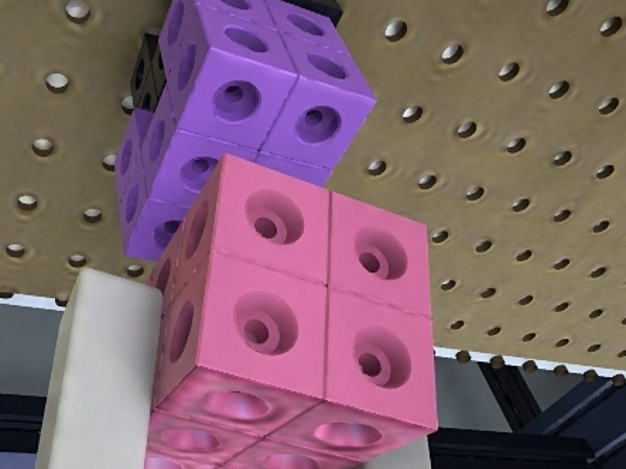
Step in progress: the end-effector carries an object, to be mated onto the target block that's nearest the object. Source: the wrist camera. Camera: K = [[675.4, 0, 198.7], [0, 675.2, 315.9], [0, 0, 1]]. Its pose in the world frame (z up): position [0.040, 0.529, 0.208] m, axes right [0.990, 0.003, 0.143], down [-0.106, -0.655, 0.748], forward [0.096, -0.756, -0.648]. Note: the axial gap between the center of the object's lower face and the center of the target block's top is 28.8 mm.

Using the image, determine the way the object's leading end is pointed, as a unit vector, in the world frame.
[0.26, 0.20, -0.95]
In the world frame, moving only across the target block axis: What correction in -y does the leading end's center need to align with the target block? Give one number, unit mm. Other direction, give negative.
-0.3
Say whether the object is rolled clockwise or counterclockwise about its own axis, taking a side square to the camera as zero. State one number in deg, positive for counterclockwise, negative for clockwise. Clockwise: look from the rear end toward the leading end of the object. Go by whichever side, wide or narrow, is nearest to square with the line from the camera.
-22.1
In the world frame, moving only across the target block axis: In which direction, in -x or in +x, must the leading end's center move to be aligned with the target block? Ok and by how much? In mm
+x, 1.7 mm
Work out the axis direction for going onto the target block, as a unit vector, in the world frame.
[0.00, 0.00, -1.00]
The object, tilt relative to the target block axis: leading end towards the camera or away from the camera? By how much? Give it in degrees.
Towards, 7.5°
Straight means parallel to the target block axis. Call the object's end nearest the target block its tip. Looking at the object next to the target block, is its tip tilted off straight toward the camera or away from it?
Its tip is tilted off toward the camera.
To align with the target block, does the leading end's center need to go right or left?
Right
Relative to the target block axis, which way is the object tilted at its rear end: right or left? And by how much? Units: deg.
Left, 17.5°
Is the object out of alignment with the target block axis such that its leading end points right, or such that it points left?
Right
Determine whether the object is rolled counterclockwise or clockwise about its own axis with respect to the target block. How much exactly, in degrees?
Counterclockwise, 1.3°
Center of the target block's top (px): x=241, y=184
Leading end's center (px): x=258, y=270
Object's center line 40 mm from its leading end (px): x=241, y=451
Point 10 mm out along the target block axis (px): x=249, y=211
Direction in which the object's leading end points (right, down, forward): [0.12, -0.87, 0.49]
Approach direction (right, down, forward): [-0.14, -0.75, 0.65]
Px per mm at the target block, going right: 4.2
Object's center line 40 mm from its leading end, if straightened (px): x=303, y=432
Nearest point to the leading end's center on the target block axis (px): x=266, y=268
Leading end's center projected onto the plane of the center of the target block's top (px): x=234, y=186
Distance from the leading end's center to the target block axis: 1.7 mm
